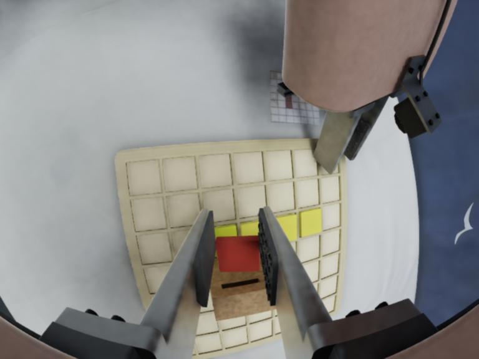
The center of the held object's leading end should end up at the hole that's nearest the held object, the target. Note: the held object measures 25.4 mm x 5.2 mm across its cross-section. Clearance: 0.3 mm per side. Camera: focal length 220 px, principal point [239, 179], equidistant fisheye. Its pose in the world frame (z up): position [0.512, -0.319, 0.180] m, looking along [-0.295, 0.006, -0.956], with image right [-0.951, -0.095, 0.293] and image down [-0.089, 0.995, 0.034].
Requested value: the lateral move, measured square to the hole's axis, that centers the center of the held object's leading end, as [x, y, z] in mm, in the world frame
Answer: [-0.8, -0.1, -3.6]

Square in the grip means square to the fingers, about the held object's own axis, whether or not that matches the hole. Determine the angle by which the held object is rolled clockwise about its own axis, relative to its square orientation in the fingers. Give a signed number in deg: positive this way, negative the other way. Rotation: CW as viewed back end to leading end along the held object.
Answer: 2

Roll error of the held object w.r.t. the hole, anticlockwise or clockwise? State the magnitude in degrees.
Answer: Clockwise, 14°

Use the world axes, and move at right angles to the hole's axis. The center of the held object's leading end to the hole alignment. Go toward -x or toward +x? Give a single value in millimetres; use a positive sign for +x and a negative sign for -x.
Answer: -1

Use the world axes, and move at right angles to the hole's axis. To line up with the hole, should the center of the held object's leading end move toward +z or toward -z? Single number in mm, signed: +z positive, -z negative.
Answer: -4

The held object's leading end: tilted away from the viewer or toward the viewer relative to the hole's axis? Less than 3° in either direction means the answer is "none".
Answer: Away

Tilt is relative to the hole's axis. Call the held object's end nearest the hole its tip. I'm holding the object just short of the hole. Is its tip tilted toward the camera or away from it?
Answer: Away from the camera.

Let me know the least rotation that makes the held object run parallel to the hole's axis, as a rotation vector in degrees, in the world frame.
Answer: [18, 3, -5]

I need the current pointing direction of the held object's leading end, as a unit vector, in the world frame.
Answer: [-0.25, 0.92, -0.31]

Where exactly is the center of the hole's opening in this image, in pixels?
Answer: [240, 283]

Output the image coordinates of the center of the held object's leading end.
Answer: [239, 269]

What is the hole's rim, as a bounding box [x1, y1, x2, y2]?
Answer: [221, 278, 260, 288]

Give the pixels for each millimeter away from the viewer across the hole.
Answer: 0.7

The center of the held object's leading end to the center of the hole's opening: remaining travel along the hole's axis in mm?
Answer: 13 mm

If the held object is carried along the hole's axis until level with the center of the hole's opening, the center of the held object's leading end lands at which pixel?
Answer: [241, 286]
